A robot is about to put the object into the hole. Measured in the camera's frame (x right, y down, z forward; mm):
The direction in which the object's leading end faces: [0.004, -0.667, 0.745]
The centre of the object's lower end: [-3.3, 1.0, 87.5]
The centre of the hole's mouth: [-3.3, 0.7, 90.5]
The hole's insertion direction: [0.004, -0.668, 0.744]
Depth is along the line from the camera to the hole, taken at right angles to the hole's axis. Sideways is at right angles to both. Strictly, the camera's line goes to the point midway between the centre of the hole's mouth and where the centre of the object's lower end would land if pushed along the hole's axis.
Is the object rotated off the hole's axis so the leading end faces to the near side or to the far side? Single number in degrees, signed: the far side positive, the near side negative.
0.1
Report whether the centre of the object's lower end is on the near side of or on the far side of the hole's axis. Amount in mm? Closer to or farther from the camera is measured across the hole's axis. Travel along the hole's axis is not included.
Near side, 1.8 mm
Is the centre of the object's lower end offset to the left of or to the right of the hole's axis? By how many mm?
Left, 0.1 mm
